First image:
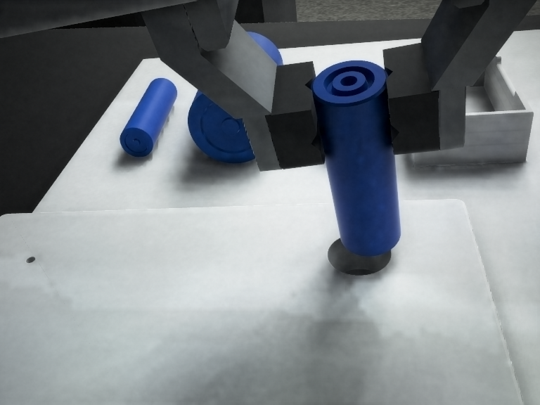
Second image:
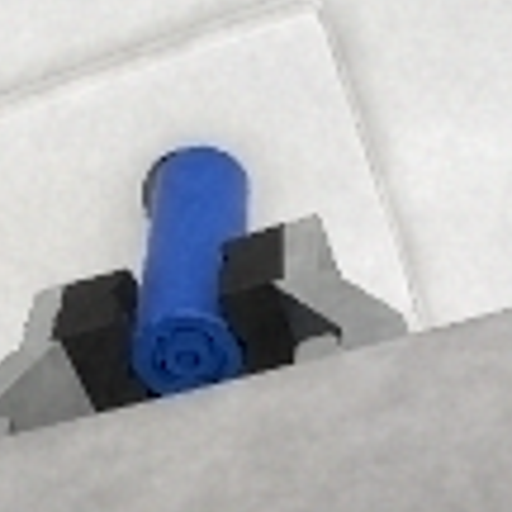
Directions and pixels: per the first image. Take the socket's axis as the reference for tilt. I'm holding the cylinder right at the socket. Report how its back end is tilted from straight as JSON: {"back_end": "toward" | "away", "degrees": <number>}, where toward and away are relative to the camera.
{"back_end": "toward", "degrees": 10}
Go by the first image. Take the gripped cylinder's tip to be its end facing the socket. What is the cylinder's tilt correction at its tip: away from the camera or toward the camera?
The tip needs 10° toward the camera.
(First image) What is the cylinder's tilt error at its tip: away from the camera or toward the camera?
The tip is off by 10° away from the camera.
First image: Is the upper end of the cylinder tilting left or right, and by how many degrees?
Left, 5 degrees
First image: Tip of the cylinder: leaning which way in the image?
Right
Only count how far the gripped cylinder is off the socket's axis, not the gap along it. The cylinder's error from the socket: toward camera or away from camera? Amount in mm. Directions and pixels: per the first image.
Away from camera, 2 mm.
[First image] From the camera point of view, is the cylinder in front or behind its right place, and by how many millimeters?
Behind, 2 mm
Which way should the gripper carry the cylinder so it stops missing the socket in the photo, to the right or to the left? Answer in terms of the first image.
It should carry it to the left.
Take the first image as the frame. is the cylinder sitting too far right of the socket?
yes
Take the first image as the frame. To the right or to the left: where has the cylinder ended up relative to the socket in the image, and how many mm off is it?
To the right, 3 mm
